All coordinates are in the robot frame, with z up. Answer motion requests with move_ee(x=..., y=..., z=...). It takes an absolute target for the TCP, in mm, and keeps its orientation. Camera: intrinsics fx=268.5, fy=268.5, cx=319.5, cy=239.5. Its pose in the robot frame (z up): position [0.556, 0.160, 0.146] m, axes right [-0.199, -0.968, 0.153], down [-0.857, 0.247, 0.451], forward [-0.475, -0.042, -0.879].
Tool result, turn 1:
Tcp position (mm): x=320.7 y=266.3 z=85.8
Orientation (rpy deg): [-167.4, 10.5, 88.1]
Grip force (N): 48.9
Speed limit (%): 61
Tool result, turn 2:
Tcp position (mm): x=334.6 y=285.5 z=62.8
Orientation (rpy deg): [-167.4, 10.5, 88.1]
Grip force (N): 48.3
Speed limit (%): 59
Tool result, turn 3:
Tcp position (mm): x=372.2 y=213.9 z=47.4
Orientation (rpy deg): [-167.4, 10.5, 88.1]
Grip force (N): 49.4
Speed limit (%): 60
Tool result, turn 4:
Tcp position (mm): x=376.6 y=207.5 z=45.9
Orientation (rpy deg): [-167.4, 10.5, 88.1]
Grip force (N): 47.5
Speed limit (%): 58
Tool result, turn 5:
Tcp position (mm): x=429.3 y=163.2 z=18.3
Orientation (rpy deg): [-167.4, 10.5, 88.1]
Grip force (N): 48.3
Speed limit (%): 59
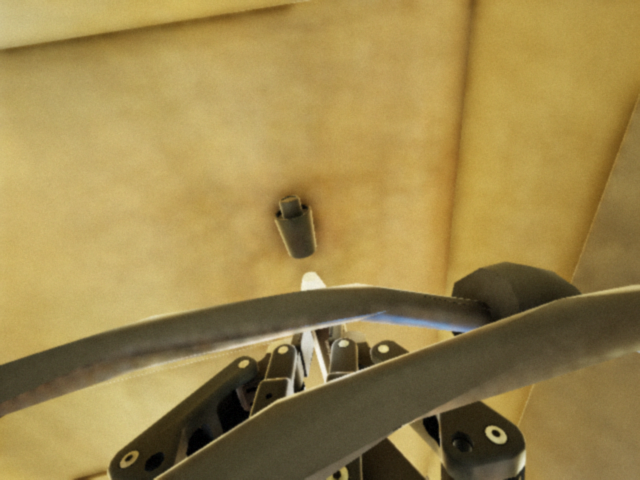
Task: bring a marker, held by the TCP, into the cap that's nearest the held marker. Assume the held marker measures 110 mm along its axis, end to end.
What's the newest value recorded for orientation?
[-167.4, 10.5, 88.1]
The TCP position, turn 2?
x=334.6 y=285.5 z=62.8
